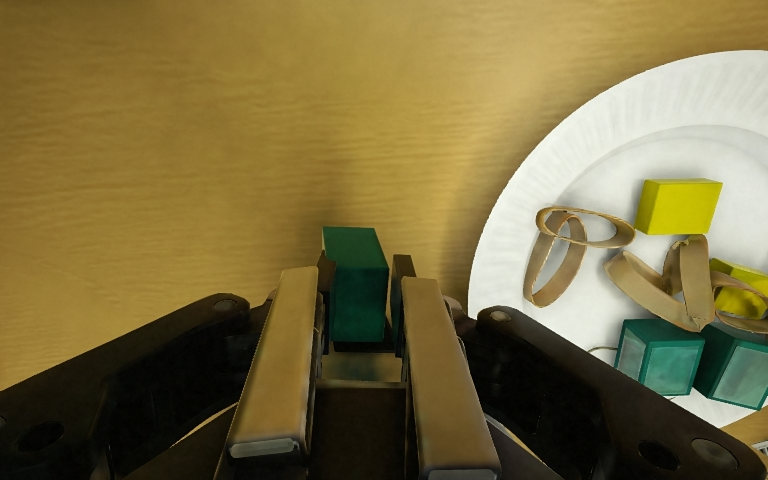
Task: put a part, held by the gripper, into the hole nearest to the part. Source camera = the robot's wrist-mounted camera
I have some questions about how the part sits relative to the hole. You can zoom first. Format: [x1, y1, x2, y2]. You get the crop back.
[260, 190, 440, 370]
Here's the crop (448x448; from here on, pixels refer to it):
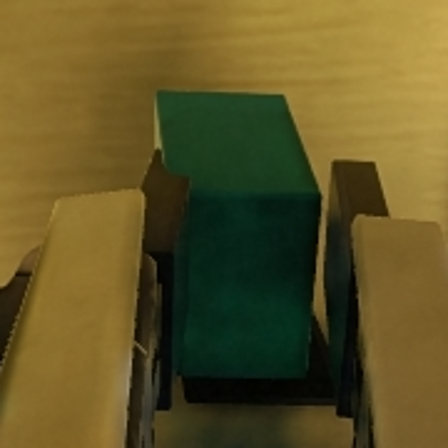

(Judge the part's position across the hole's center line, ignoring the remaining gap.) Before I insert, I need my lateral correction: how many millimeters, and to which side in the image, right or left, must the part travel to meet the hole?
4 mm, right

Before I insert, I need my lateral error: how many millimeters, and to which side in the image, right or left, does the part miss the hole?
4 mm, left

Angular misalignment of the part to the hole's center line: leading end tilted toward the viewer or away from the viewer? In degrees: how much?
10 degrees away

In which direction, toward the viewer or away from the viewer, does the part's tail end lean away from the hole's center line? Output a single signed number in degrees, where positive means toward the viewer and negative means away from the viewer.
+10
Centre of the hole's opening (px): [251, 340]
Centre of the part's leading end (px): [225, 314]
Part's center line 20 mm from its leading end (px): [225, 217]
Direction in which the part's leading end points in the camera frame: [-0.04, 0.87, 0.49]
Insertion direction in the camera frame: [-0.04, 0.94, 0.34]
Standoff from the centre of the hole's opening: 5 mm
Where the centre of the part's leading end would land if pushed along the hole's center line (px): [225, 342]
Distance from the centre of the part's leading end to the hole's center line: 5 mm
